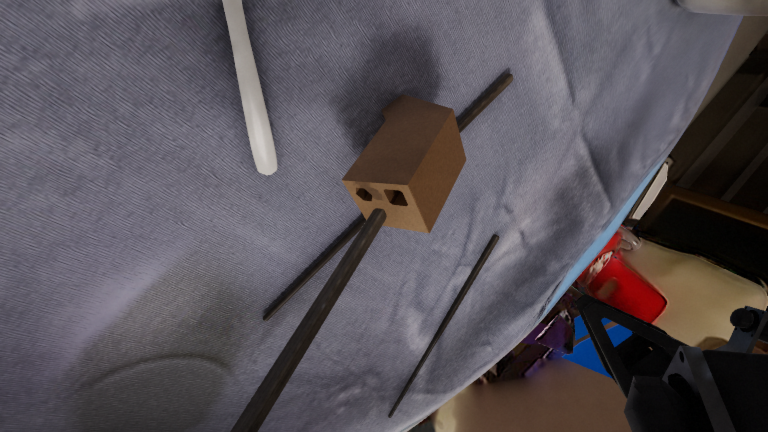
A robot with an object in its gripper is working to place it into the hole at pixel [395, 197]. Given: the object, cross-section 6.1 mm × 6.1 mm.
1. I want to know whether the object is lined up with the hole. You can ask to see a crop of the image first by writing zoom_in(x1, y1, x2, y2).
zoom_in(340, 160, 440, 260)
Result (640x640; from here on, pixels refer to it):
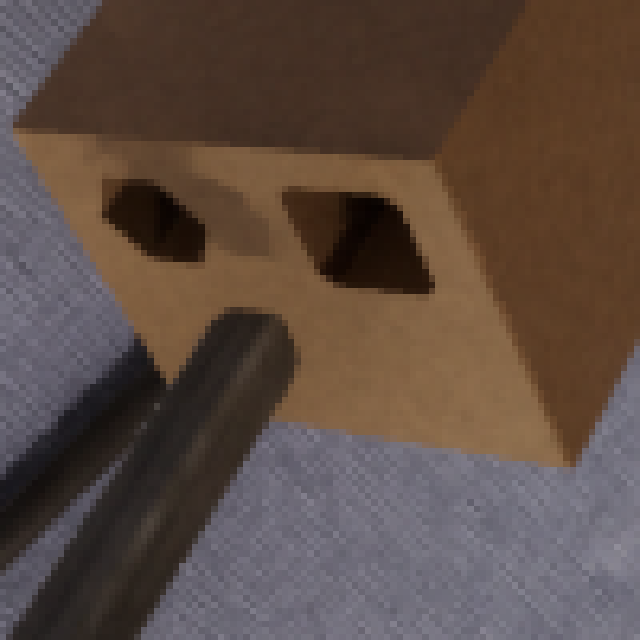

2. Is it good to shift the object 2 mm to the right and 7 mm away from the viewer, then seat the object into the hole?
No. That move goes the wrong way. Swing the object's rear end 7° away from the viewer, pivoting on its leading end. Twist it 2° anticlockwise, as seen from its rear end. Move the object 2 mm to the right and 7 mm toward the viewer. Then guide it straight in.
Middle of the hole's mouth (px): x=357, y=242
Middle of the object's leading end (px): x=266, y=328
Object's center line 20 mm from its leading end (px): x=145, y=521
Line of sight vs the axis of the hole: 57°
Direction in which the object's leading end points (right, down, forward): [0.42, -0.69, 0.59]
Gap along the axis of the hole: 6 mm
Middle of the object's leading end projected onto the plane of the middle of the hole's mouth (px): x=304, y=267
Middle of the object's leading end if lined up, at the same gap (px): x=319, y=305
